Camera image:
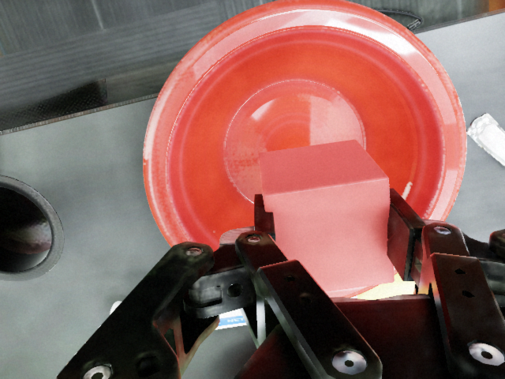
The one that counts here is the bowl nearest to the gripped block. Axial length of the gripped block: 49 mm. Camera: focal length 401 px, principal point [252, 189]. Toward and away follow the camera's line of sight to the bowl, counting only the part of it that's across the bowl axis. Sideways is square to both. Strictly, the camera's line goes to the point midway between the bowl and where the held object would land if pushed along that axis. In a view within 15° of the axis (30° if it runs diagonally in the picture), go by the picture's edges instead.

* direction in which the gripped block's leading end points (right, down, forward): [-0.01, -0.38, 0.93]
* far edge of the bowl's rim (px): [350, 283]
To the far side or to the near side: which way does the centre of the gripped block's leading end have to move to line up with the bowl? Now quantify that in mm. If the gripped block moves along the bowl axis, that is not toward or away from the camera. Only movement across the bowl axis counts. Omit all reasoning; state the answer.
far side, 0.7 mm
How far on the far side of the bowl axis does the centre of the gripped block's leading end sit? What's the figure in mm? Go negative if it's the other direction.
-0.7
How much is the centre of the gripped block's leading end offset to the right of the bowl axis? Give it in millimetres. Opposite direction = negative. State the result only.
0.9
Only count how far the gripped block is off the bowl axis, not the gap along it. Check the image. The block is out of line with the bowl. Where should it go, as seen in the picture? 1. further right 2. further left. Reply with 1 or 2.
2
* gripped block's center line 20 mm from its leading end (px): [319, 207]
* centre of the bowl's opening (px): [305, 177]
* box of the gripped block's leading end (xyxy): [258, 138, 362, 237]
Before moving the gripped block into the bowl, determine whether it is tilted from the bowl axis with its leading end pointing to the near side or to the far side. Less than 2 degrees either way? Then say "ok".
ok
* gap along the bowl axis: 20.5 mm
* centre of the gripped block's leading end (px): [312, 190]
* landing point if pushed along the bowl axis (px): [306, 176]
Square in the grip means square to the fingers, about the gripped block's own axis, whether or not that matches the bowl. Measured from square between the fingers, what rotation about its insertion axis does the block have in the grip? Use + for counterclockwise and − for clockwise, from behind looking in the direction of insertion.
6°
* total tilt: 1 degree
